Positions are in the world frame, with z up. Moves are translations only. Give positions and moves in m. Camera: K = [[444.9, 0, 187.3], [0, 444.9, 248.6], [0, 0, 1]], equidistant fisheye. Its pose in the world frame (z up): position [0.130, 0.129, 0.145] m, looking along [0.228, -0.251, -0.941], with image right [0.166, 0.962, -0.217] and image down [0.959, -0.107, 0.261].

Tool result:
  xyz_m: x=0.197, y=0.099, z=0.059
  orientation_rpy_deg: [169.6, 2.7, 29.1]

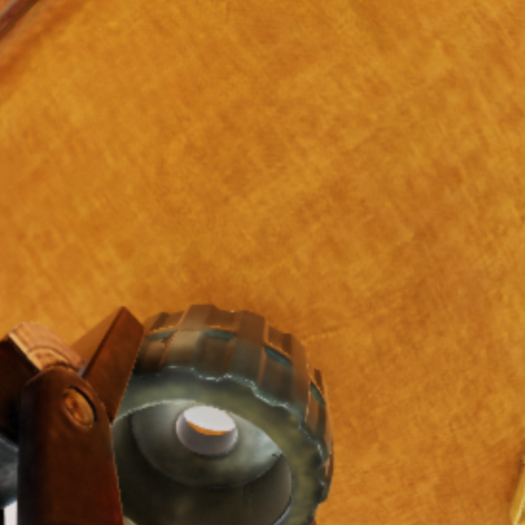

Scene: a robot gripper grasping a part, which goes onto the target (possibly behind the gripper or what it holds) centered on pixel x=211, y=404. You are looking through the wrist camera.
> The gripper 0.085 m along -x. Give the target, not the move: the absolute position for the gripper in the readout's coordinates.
x=0.112, y=0.099, z=0.059
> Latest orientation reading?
[169.6, 2.7, 29.1]
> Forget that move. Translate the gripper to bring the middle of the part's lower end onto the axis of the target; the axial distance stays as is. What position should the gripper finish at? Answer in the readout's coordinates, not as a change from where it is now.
x=0.197, y=0.099, z=0.059
